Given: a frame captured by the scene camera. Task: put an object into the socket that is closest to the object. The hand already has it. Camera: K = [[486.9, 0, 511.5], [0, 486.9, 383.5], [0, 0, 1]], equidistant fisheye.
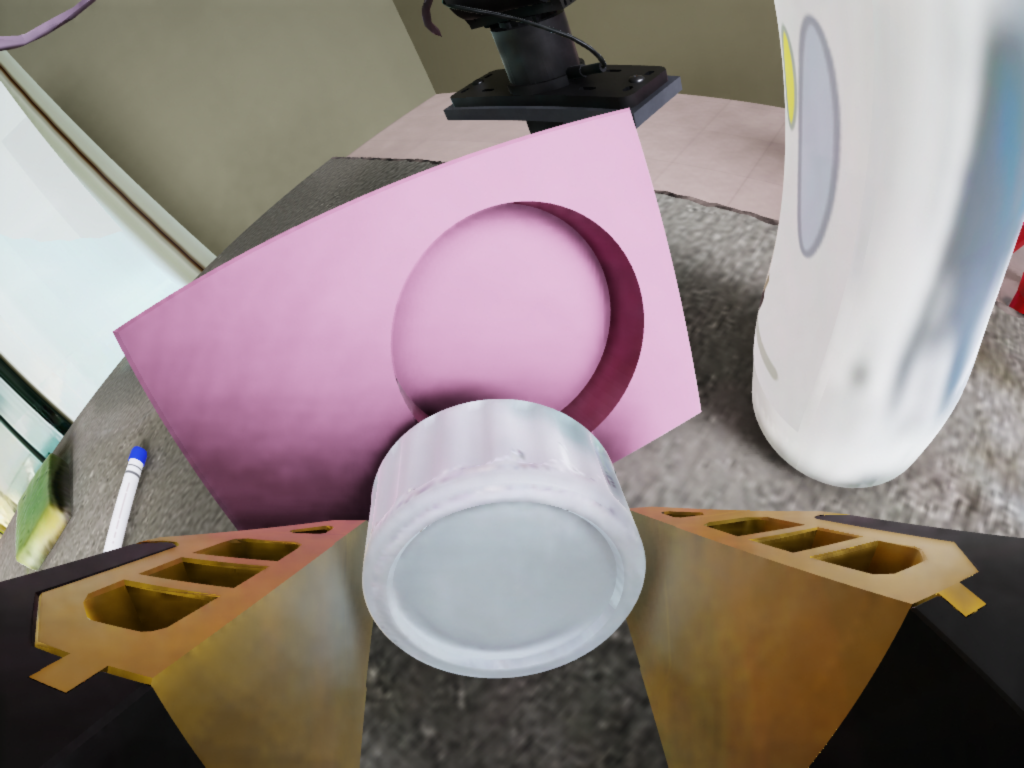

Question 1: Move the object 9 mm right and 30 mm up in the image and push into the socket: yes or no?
No. Swing the object's rear end 14 deg right, pivoting on its leading end. Then make that move, and guide it straight in.
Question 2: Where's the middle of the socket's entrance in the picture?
[529, 340]
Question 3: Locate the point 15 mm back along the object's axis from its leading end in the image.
[503, 565]
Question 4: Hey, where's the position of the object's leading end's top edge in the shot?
[494, 396]
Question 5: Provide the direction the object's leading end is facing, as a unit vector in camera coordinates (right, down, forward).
[-0.10, -0.34, 0.93]
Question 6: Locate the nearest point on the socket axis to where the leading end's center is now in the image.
[548, 352]
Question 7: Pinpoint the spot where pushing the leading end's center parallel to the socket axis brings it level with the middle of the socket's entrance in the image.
[483, 488]
